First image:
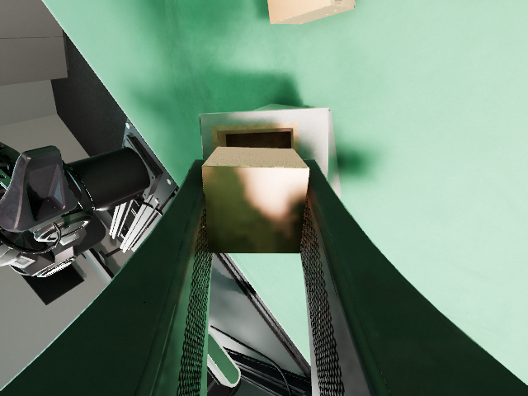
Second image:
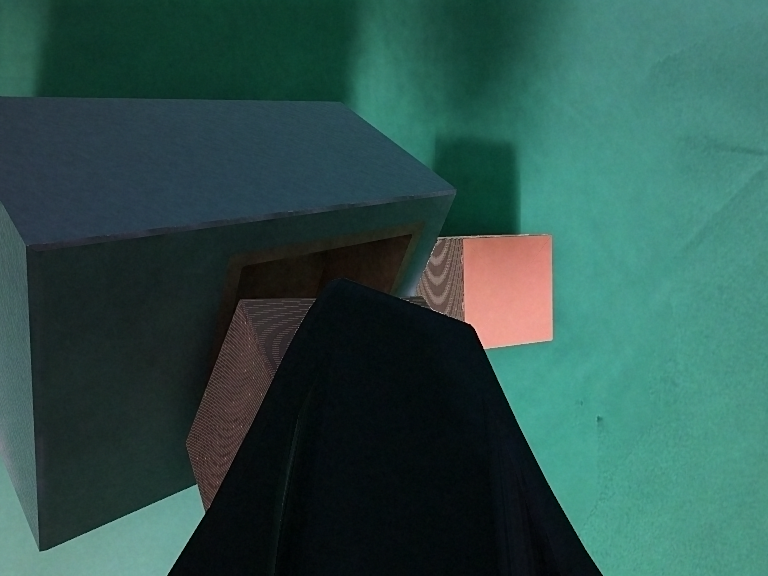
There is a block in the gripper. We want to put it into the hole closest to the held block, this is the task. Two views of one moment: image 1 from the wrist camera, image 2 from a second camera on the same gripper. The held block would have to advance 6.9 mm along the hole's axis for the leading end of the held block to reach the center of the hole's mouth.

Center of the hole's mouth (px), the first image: [256, 166]
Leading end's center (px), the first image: [255, 182]
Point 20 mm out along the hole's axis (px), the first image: [251, 169]
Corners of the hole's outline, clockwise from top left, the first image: [216, 130], [293, 127], [294, 201], [222, 202]
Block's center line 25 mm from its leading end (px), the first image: [255, 207]
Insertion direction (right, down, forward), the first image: [0.06, -0.19, 0.98]
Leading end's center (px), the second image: [304, 368]
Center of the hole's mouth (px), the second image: [312, 330]
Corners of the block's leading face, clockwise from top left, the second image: [238, 297], [424, 295], [348, 417], [184, 442]
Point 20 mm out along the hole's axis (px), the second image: [388, 416]
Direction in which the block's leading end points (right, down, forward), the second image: [-0.43, -0.69, 0.58]
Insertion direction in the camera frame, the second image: [-0.62, -0.60, 0.51]
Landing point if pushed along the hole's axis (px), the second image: [280, 339]
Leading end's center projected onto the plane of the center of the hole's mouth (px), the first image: [256, 180]
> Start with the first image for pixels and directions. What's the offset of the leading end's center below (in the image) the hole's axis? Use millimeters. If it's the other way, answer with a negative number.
6.3
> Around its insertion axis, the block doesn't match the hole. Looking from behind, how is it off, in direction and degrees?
Clockwise by 4.4°
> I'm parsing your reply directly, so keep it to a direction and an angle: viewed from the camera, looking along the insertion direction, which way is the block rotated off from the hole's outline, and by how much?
clockwise 4.4°
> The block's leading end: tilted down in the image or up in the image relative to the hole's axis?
Up
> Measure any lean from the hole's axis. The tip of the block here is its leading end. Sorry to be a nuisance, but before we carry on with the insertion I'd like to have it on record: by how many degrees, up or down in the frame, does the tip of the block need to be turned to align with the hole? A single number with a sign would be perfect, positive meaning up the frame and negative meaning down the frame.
-11.7°
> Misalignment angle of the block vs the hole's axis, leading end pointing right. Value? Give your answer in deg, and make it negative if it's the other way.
-5.5
